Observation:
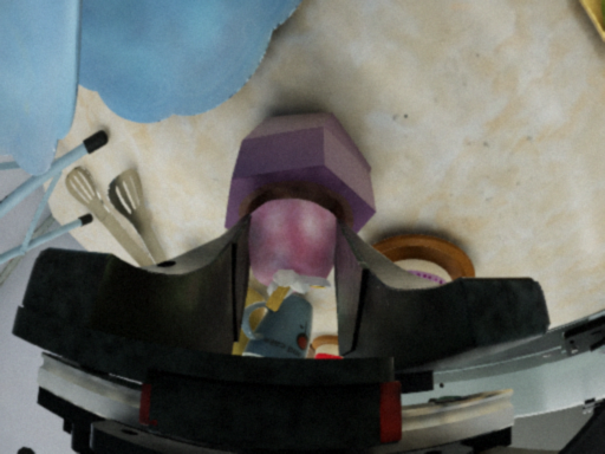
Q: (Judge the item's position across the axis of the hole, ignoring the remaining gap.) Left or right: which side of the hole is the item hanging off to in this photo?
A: left
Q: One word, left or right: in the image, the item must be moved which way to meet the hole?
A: right
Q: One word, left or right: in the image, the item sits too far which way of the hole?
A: left
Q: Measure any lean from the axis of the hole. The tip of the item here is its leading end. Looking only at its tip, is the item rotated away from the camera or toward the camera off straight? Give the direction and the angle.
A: Away from the camera, 3°
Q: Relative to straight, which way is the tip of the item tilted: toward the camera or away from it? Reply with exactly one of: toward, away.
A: away
